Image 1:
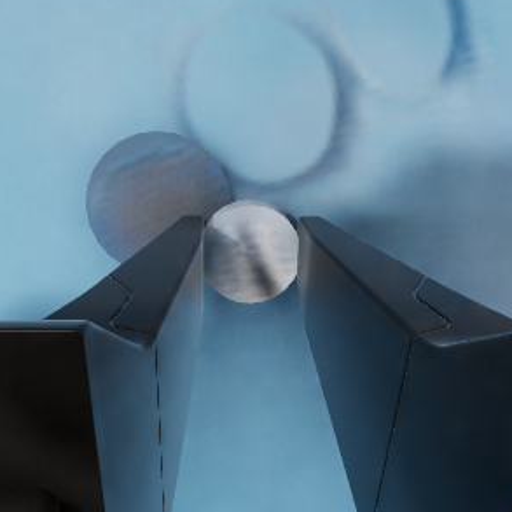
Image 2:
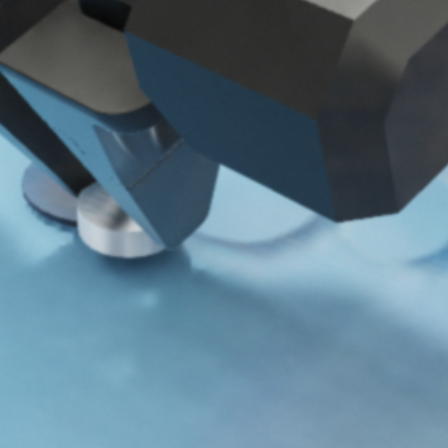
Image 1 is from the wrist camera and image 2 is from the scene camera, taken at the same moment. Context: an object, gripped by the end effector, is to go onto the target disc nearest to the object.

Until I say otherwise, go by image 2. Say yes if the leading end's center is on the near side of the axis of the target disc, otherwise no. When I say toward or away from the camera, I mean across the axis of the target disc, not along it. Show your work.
Leading end at (130, 226), target disc at (96, 180)
Gap along the axis ≈ 2.1 mm
Pushed straight on, it lands at (130, 235)
Its miss has a component of 54.1 px to the near side
Scale that way ≈ 2.81 px/mm
Offset = 54.1 / 2.81 = 19.3 mm
Answer: Yes
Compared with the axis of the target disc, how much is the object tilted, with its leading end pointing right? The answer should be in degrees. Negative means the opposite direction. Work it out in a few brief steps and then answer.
Leading end at (130, 226)
10 mm back along its center line: (128, 183)
If it were straight, that would be at (131, 182)
The difference has a component of 2.2 px left
At about 5.31 px/mm, that's 2.2 / 5.31 = 0.4 mm
Its tail end leans asin(0.4 / 10) = 2° that way, so its leading end points right
Answer: 2
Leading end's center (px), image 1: (248, 247)
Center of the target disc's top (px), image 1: (158, 204)
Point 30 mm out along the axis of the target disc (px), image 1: (144, 229)
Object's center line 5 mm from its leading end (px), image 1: (250, 254)
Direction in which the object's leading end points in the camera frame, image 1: [-0.02, -0.23, 0.97]
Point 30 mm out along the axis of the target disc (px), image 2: (96, 49)
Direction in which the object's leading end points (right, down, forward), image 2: [0.06, 0.84, 0.55]
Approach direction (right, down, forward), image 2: [0.01, 0.85, 0.53]
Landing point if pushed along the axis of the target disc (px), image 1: (247, 245)
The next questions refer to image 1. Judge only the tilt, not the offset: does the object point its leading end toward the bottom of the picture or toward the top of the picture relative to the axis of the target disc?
Up
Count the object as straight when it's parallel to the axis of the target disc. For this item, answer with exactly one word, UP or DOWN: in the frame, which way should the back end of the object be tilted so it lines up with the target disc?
UP
